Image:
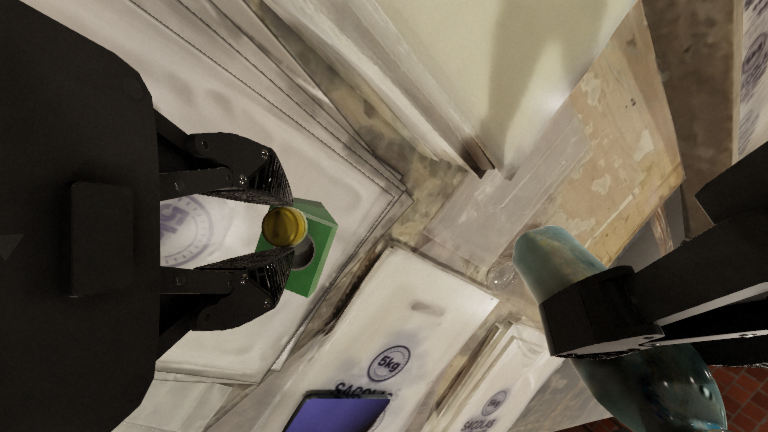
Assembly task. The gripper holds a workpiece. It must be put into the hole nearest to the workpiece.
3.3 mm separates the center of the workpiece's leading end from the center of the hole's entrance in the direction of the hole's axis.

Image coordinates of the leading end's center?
(289, 226)
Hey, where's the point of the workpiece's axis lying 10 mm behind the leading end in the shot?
(282, 226)
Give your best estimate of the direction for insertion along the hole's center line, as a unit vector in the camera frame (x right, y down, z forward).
[0.09, -0.05, 0.99]
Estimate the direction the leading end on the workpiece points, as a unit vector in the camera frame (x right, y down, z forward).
[0.12, 0.03, 0.99]
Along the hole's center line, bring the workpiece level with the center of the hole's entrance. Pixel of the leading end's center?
(291, 226)
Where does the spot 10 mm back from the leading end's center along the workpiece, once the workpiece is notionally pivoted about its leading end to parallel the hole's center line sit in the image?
(282, 228)
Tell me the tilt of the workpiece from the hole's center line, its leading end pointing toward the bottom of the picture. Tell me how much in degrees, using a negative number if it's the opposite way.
5
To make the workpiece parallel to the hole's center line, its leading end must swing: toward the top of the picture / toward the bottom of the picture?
up
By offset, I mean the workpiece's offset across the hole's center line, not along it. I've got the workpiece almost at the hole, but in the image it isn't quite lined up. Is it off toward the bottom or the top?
top
